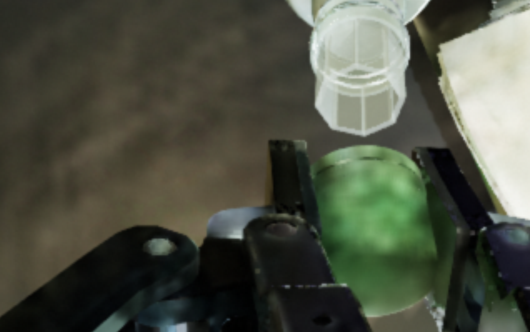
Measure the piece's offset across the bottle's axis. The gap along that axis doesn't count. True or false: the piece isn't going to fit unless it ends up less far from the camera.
False
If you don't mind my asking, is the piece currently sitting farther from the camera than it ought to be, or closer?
closer
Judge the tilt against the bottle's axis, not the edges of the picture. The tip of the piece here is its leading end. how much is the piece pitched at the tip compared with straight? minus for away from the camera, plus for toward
+5°
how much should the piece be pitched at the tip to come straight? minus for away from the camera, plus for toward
-5°
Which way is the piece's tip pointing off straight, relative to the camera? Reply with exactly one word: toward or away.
toward
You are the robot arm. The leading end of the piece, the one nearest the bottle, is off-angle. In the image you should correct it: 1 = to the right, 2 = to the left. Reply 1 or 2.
1
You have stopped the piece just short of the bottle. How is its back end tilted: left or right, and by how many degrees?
Right, 5°
